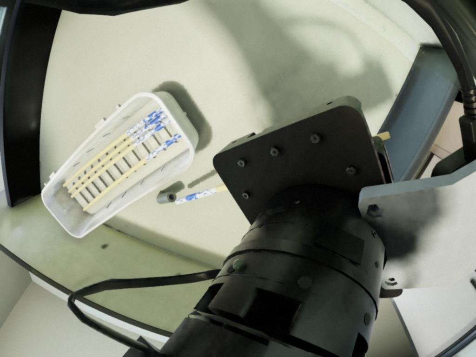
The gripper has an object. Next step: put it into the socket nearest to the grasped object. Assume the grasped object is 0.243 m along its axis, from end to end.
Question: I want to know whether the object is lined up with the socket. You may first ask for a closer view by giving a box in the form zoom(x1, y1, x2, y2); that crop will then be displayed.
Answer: zoom(120, 160, 220, 260)
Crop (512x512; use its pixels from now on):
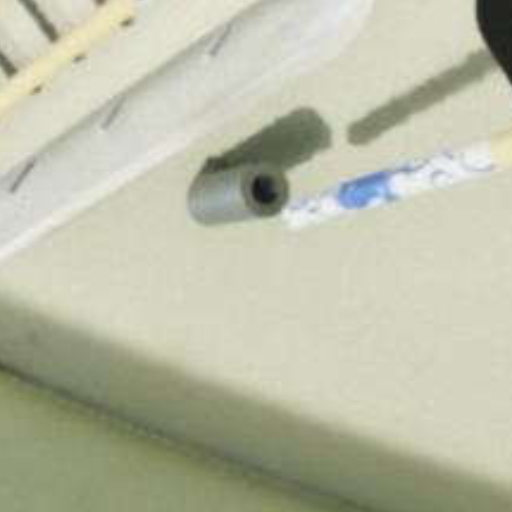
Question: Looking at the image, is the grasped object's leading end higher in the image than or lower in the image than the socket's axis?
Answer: Lower
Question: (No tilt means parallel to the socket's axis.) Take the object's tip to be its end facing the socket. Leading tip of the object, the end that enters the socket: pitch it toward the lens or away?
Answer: Away
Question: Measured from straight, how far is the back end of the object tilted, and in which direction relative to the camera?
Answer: 7°, away from the camera
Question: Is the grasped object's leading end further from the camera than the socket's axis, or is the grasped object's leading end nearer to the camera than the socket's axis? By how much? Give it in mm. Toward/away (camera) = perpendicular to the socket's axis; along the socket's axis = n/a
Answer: Further, 2.6 mm
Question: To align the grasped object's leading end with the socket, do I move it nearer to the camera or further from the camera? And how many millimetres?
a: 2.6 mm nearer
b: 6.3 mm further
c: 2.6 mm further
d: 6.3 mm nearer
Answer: a
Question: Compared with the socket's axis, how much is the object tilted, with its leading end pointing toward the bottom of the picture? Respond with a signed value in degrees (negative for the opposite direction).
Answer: 5
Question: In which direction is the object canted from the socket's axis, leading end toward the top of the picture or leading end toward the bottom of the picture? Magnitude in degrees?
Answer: Down, 5°
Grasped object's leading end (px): [292, 215]
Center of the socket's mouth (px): [265, 189]
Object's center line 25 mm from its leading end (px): [352, 196]
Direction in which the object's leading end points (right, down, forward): [-0.74, 0.25, 0.62]
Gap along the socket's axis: 6.8 mm
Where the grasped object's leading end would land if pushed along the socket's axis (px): [279, 217]
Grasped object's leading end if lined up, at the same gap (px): [277, 187]
